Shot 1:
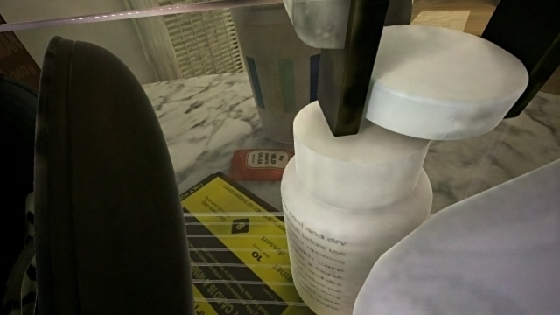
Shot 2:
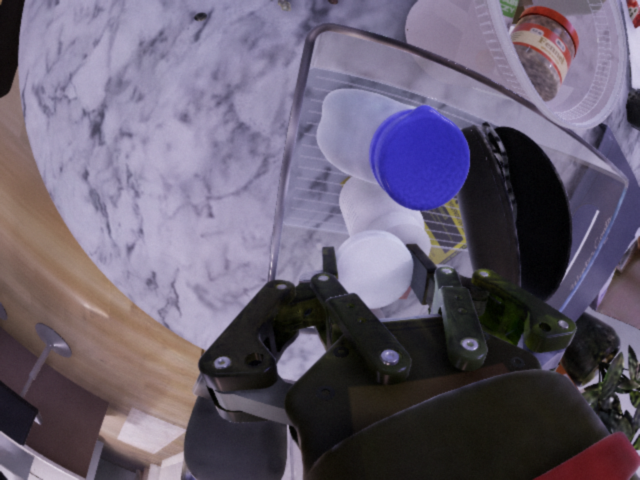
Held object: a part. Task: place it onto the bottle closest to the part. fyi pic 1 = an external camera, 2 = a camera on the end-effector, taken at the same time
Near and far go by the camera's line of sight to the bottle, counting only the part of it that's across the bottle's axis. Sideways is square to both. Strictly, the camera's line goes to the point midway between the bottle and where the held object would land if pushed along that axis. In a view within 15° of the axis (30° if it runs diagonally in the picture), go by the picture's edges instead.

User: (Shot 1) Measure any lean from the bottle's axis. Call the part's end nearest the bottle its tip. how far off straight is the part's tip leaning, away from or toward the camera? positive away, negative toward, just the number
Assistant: +6.4°
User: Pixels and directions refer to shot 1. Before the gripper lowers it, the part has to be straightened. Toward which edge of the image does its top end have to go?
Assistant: Left
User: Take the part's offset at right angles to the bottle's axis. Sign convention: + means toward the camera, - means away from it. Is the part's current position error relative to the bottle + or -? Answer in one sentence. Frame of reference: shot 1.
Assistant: The error is -.
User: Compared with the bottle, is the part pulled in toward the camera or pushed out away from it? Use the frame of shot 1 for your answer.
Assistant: Pushed out
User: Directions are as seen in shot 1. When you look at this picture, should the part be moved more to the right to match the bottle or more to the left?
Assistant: left
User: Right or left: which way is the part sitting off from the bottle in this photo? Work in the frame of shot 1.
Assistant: right
